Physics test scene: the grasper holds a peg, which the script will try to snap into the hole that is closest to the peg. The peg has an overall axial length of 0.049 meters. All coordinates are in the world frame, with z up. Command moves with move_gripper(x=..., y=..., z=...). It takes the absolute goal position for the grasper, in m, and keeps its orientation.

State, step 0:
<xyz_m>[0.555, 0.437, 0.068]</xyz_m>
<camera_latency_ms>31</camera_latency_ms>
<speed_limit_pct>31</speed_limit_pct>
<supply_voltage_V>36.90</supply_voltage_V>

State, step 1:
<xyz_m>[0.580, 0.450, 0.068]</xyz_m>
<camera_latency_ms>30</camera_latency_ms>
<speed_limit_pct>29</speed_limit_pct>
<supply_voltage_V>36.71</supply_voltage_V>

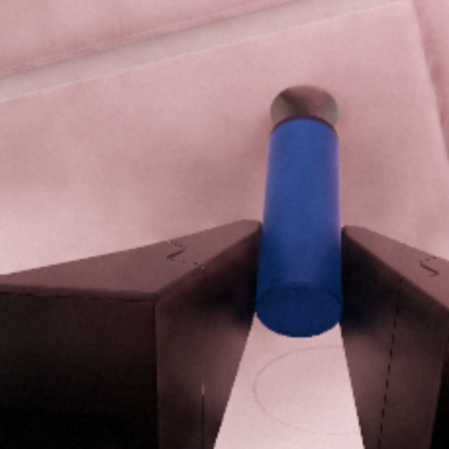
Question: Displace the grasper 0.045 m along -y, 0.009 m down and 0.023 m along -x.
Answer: move_gripper(x=0.557, y=0.405, z=0.059)
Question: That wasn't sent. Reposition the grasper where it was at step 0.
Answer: move_gripper(x=0.555, y=0.437, z=0.068)
